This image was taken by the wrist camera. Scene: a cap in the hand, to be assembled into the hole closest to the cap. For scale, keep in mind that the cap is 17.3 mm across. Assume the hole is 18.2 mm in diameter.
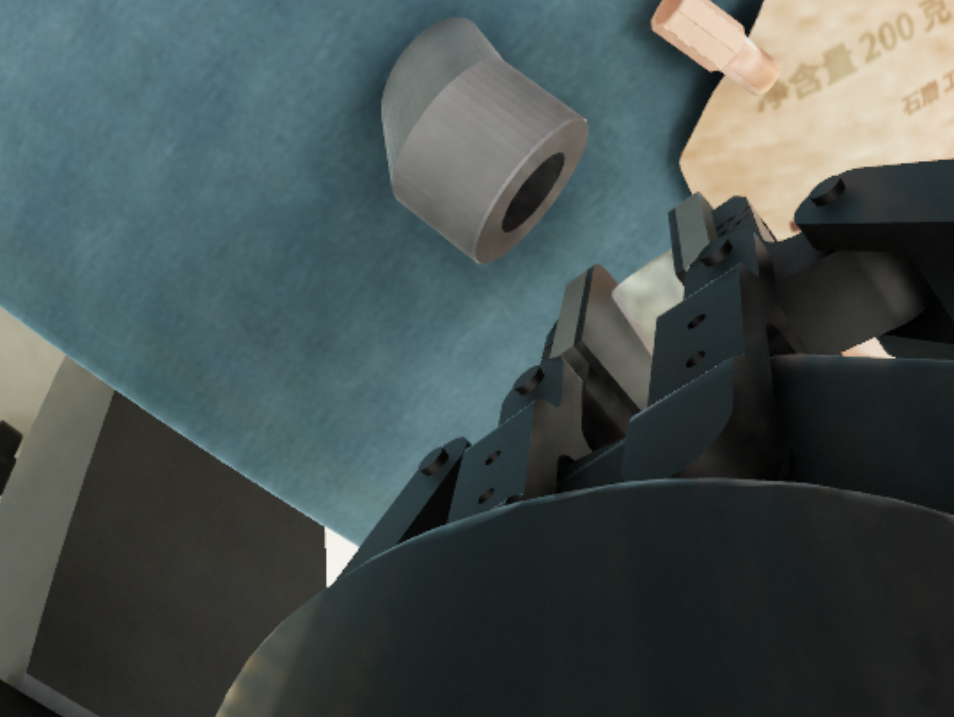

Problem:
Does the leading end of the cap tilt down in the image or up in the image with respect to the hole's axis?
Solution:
Up
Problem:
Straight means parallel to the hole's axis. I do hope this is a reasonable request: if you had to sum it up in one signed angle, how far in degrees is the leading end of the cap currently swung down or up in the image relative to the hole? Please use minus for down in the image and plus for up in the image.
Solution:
+18.9°
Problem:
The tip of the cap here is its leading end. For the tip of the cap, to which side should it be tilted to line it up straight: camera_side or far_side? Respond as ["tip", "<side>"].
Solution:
["tip", "far_side"]
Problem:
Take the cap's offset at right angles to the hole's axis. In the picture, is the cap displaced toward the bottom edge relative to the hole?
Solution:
No
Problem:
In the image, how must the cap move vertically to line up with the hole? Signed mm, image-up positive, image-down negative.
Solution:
-2.0 mm
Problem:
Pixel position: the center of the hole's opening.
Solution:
[533, 192]
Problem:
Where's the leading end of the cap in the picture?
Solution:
[649, 266]
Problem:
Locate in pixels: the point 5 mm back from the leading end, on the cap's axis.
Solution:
[664, 289]
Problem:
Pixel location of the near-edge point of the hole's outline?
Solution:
[522, 184]
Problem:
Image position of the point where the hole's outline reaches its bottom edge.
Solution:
[503, 232]
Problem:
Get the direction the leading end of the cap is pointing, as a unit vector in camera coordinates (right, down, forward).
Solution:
[-0.55, -0.83, 0.05]
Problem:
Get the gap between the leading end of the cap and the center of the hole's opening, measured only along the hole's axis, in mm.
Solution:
25.6 mm
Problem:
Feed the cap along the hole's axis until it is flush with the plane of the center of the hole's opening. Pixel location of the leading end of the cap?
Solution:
[540, 184]
